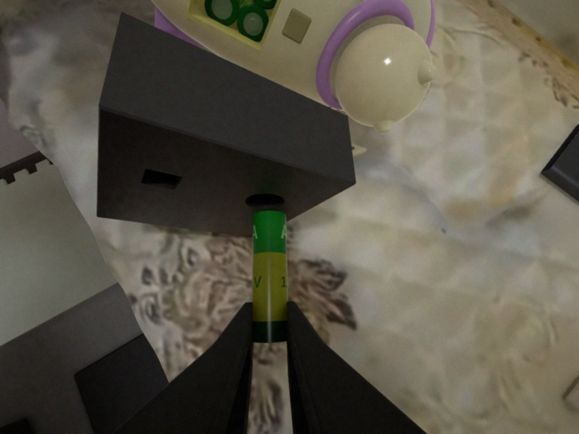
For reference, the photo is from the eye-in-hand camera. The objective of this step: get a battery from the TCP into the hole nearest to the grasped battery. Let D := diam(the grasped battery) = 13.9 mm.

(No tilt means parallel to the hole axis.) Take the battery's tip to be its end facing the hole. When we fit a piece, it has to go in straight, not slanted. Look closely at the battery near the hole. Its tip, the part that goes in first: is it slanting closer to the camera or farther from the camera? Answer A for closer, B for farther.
A
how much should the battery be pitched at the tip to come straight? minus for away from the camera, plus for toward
-2°
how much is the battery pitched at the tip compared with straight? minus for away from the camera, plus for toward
+2°
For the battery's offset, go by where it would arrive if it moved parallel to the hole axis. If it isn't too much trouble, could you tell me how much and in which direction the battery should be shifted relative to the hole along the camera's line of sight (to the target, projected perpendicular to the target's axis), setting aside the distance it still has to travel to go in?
8 mm toward the camera
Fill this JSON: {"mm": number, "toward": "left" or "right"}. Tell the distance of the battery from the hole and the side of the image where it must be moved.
{"mm": 2, "toward": "left"}
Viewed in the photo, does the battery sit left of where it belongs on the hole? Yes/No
No
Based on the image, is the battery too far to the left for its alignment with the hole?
No
